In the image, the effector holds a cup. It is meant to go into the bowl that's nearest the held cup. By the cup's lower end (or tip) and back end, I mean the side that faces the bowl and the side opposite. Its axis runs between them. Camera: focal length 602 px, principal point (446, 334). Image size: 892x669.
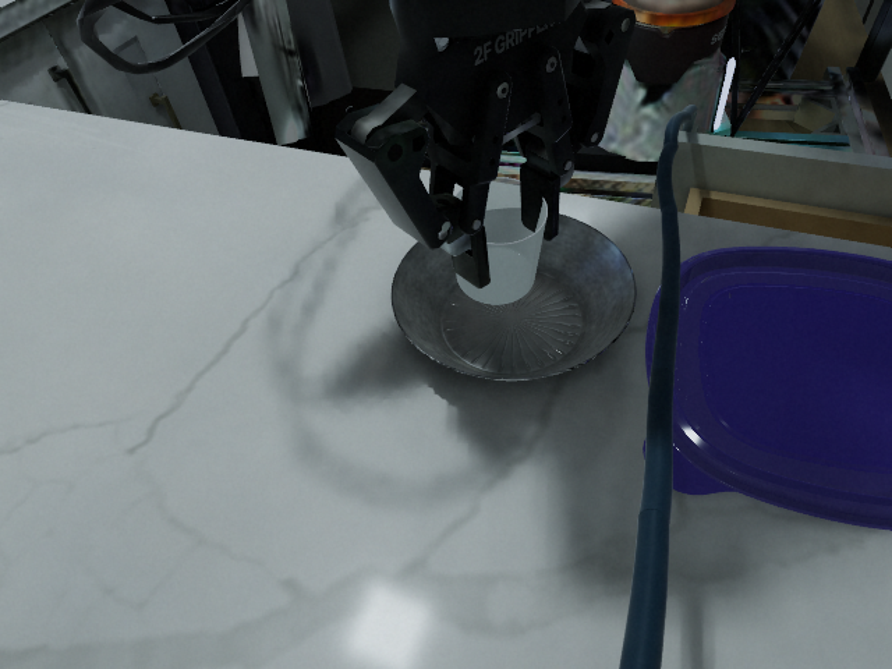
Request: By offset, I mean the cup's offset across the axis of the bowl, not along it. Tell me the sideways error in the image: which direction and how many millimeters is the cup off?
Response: Left, 8 mm

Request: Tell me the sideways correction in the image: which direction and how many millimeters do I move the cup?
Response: Right, 8 mm

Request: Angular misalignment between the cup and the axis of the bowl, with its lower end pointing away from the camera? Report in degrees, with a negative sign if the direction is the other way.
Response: 5.7

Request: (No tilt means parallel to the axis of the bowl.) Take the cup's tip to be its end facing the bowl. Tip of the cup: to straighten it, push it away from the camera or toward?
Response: Toward

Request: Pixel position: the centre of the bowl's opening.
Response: (510, 282)

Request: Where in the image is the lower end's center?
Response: (495, 275)

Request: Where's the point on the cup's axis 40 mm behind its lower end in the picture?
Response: (498, 221)

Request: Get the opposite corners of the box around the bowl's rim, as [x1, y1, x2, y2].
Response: [393, 209, 633, 376]

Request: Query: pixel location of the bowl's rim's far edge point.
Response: (508, 209)

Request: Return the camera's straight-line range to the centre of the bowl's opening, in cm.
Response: 33.7 cm

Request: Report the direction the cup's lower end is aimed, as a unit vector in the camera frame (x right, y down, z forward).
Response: [0.03, 0.58, 0.82]

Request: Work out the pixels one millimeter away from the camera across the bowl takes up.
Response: 1.3

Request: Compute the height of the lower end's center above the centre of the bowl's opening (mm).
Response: 5 mm

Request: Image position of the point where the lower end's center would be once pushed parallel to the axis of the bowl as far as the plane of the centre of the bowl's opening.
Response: (495, 281)
